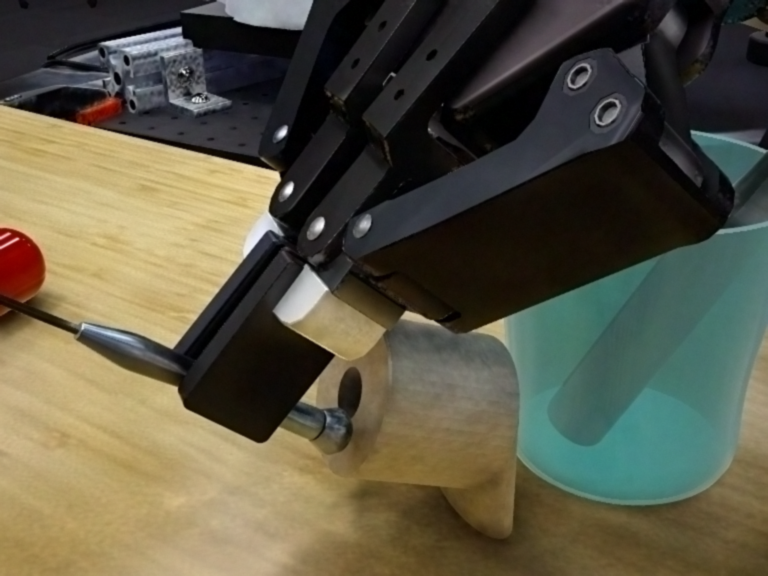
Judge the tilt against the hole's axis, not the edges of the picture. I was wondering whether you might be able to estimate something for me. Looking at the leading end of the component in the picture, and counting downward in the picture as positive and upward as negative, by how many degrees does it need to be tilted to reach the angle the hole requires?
-13°

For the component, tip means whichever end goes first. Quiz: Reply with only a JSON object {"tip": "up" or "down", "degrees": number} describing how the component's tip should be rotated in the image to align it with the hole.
{"tip": "up", "degrees": 13}

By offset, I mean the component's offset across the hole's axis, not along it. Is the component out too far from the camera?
No

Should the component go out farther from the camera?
Yes

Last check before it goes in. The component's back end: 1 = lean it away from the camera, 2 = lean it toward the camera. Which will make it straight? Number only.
1

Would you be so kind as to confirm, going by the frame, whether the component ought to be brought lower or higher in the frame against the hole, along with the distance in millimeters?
Higher, 9.8 mm

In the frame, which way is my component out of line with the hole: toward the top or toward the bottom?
bottom
